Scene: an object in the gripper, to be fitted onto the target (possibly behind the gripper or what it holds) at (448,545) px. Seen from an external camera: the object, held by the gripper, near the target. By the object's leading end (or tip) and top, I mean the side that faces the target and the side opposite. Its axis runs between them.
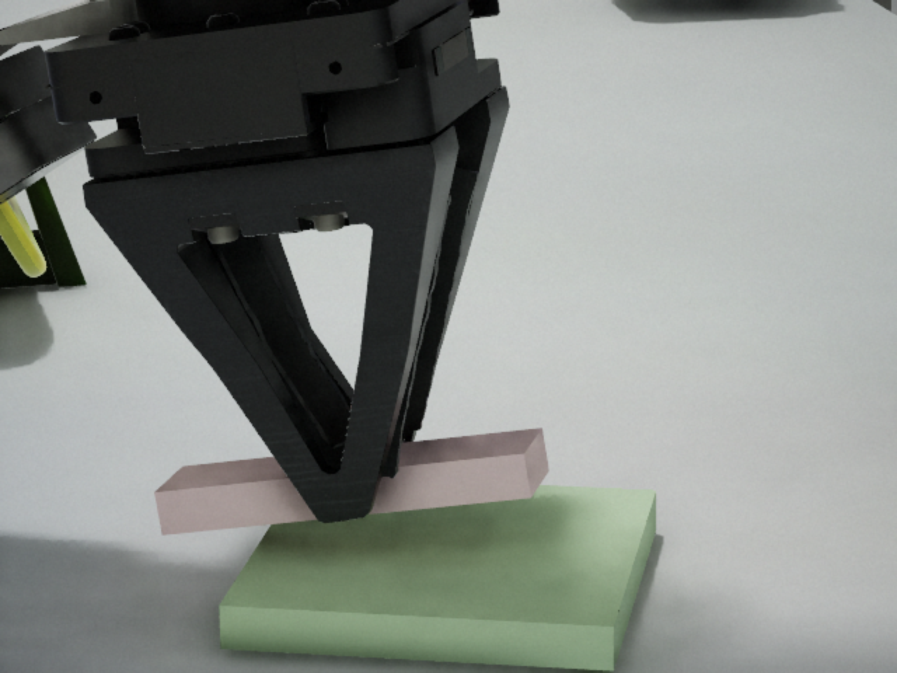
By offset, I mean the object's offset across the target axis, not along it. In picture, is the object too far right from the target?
No
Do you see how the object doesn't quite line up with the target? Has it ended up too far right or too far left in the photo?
It's ended up too far left.
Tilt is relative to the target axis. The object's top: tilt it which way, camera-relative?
Toward the camera.
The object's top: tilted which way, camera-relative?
Away from the camera.
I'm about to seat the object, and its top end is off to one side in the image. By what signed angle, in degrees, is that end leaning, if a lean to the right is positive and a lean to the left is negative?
-8.4°
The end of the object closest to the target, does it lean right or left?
It leans right.
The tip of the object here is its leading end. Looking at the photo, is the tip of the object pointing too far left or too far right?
It's pointing too far right.
